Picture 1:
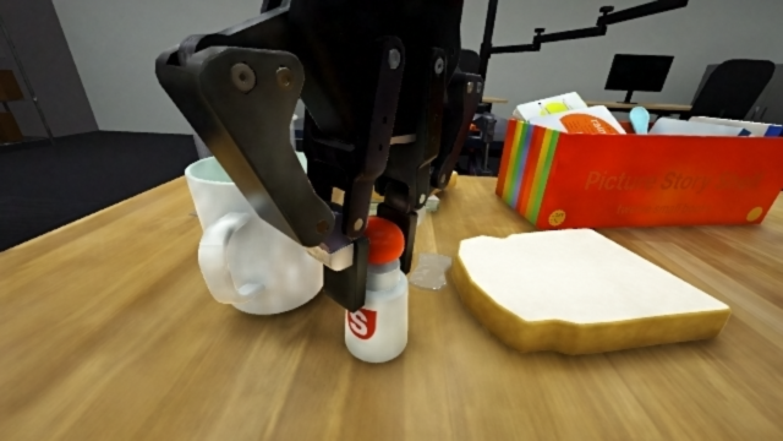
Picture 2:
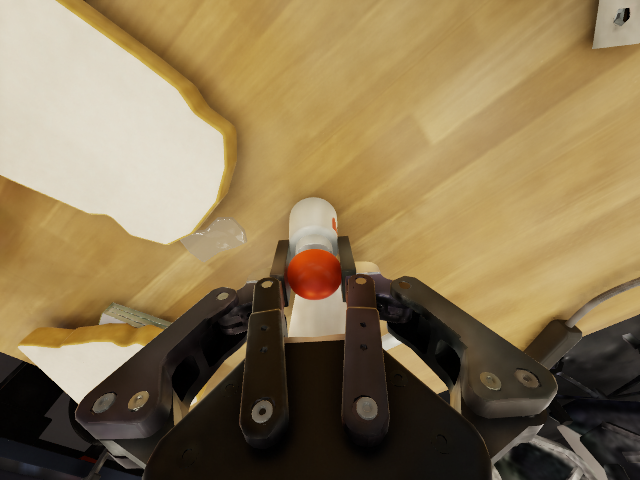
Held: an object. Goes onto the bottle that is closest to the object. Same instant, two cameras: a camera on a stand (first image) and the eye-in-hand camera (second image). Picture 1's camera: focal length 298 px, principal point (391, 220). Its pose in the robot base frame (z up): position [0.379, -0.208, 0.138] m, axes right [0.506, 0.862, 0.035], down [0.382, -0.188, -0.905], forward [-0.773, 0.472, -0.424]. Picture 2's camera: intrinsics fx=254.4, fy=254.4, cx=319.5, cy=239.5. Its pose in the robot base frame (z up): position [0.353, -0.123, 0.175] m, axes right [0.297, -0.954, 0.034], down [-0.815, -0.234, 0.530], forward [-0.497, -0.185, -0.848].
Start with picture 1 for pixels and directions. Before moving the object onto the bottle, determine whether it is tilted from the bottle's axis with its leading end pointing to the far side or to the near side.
far side

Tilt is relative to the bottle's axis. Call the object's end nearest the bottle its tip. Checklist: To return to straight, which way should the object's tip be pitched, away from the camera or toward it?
The tip should be pitched 3° toward the camera.
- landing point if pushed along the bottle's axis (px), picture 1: (372, 258)
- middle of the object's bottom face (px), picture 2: (314, 271)

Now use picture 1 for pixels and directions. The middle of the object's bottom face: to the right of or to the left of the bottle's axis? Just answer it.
left

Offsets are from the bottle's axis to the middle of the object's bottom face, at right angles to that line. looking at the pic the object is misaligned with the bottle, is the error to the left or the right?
to the left
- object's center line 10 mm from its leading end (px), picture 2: (314, 282)
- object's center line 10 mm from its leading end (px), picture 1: (374, 228)
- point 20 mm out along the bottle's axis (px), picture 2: (314, 283)
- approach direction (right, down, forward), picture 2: [-0.03, -0.53, 0.85]

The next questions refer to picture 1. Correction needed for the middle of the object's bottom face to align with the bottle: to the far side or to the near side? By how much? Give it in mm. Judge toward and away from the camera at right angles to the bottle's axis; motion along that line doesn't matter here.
2 mm to the near side
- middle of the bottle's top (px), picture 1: (377, 260)
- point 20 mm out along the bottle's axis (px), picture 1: (378, 223)
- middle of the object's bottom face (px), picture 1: (372, 246)
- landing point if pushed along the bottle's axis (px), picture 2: (314, 264)
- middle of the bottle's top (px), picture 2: (314, 259)

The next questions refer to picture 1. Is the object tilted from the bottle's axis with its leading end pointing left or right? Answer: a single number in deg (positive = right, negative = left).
-4

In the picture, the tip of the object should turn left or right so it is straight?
right
